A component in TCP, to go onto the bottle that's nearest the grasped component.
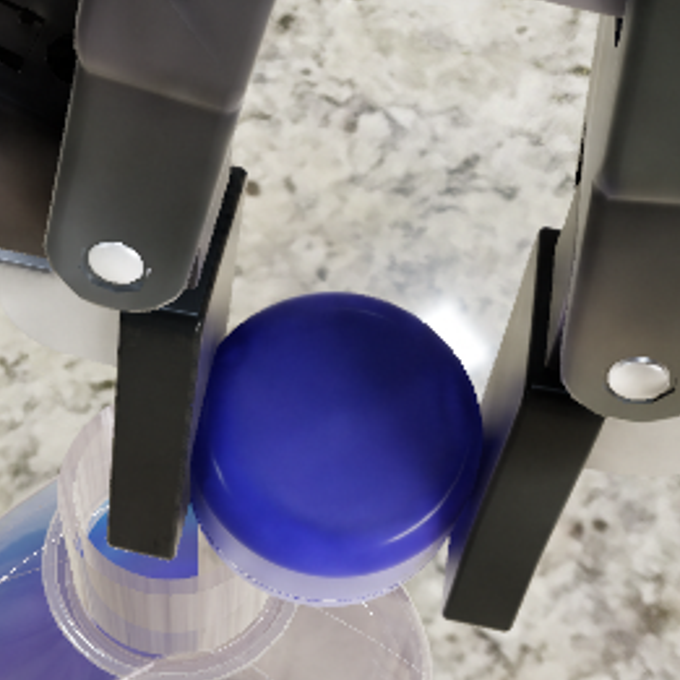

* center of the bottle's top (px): (170, 488)
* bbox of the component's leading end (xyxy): [186, 338, 462, 607]
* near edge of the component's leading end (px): (317, 607)
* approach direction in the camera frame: [0.01, 0.45, 0.89]
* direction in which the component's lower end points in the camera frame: [0.03, 0.24, 0.97]
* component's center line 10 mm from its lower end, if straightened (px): (331, 427)
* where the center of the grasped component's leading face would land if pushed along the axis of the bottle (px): (321, 486)

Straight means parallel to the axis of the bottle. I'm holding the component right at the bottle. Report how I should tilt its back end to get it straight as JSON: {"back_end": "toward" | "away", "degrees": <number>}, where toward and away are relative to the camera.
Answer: {"back_end": "away", "degrees": 13}

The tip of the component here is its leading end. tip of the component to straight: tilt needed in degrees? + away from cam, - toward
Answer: -13°

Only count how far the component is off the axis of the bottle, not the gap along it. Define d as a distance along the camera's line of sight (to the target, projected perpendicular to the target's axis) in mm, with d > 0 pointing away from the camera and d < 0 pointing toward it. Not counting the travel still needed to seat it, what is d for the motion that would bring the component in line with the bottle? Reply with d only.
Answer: -1

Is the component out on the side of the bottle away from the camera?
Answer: Yes
